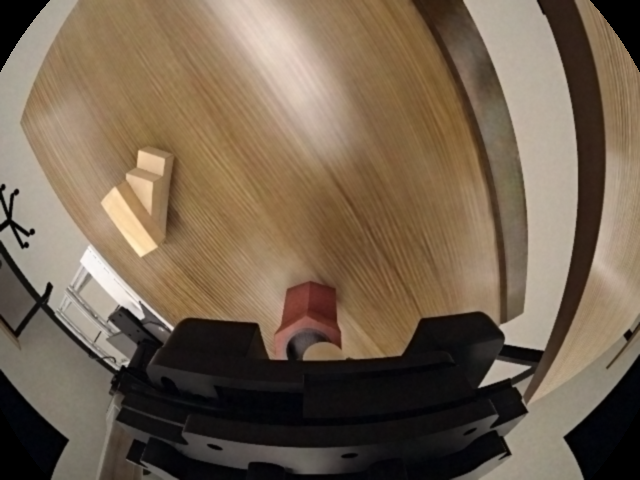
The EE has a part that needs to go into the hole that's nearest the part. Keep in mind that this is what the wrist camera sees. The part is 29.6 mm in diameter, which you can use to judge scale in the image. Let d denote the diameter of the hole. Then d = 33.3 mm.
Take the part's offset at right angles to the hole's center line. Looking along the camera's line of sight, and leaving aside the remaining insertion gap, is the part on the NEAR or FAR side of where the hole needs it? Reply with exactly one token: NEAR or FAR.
FAR

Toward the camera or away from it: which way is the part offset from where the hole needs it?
Away

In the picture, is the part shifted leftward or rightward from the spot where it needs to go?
It's shifted rightward.

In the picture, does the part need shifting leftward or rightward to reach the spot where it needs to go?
It needs shifting leftward.

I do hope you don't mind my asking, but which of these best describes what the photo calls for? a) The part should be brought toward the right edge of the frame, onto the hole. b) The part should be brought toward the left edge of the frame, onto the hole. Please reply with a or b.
b

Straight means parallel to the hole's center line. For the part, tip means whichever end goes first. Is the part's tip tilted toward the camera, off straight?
Yes.

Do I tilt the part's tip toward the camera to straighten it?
No.
